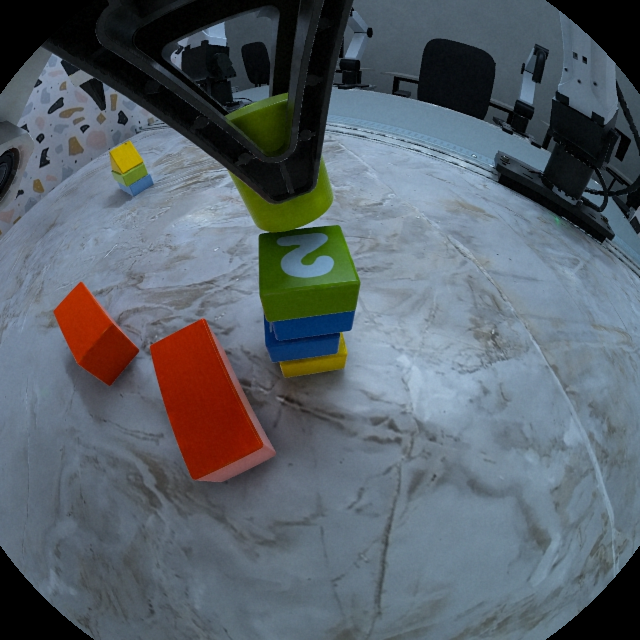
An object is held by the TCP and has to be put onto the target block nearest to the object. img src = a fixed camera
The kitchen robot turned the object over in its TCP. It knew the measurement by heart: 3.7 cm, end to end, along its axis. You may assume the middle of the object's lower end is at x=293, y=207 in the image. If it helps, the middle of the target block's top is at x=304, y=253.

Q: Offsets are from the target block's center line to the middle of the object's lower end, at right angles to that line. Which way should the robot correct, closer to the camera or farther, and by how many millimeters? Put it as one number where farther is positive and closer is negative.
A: -18.4 mm
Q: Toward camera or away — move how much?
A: 18.4 mm toward the camera.
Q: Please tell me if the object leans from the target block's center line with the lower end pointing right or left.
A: Right
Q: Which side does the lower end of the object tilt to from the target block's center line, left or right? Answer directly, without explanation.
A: Right
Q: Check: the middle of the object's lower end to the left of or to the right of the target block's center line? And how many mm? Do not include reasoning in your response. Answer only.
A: Left, 2.6 mm
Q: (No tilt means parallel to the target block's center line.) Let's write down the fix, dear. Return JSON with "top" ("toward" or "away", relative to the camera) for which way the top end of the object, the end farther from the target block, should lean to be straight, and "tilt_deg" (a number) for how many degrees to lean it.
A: {"top": "toward", "tilt_deg": 2}
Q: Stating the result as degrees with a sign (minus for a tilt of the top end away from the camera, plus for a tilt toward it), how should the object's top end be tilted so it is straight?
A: +2°
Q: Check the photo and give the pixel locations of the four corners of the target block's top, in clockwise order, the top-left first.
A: x=257, y=232, x=340, y=222, x=363, y=281, x=259, y=296
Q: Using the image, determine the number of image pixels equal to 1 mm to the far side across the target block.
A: 2.2
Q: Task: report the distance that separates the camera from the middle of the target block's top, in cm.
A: 8.3 cm
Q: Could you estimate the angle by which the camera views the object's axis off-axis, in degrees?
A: 62 degrees
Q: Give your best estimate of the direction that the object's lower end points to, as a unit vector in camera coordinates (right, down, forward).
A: [0.25, 0.56, 0.79]
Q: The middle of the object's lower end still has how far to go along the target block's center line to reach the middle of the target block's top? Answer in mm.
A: 5.4 mm
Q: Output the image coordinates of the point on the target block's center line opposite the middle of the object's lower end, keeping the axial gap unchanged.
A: x=304, y=240
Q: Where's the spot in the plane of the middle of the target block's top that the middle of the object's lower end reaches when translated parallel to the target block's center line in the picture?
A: x=294, y=220
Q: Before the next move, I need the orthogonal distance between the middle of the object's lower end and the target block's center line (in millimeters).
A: 18.6 mm
